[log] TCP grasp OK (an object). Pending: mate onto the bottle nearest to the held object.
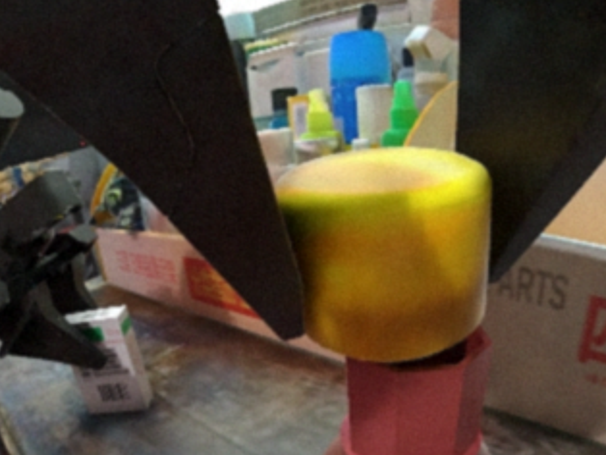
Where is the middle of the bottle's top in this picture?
[415, 332]
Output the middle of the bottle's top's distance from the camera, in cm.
8.1 cm
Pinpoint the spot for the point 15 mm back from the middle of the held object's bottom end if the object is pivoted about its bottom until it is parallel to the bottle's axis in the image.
[389, 228]
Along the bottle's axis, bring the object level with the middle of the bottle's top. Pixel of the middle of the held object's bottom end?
[390, 333]
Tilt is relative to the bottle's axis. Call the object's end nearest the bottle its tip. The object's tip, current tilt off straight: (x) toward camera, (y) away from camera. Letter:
y
